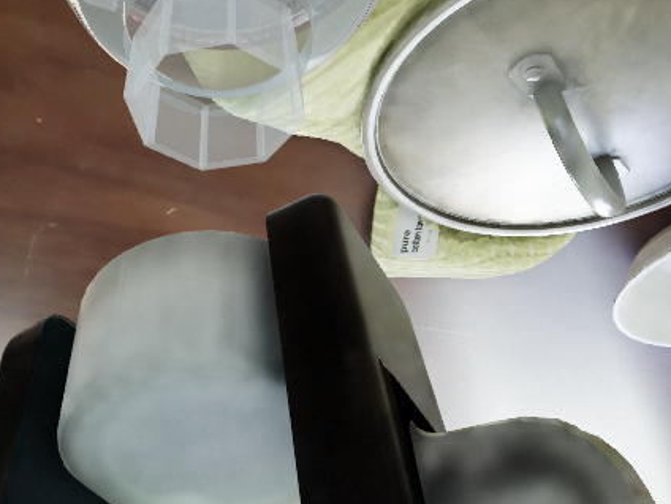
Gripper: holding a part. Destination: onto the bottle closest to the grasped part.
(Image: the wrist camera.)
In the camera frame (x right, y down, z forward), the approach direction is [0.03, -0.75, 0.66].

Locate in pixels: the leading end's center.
(209, 328)
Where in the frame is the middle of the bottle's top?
(216, 108)
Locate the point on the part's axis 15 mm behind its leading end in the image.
(208, 444)
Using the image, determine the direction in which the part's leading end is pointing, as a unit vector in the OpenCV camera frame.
[0.01, -0.60, 0.80]
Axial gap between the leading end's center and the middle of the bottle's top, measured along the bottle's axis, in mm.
28.9 mm
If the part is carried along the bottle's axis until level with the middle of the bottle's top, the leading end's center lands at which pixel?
(215, 148)
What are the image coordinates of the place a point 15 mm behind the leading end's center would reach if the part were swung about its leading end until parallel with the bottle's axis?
(205, 460)
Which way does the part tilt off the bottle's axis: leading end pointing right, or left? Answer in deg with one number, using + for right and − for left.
-1
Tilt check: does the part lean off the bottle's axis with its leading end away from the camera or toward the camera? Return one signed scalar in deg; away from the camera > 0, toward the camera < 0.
+12
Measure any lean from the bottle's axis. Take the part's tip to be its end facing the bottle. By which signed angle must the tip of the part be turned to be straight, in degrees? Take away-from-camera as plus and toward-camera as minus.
-12°
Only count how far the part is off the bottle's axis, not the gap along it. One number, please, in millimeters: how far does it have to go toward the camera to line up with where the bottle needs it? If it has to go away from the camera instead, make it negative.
+7.7 mm
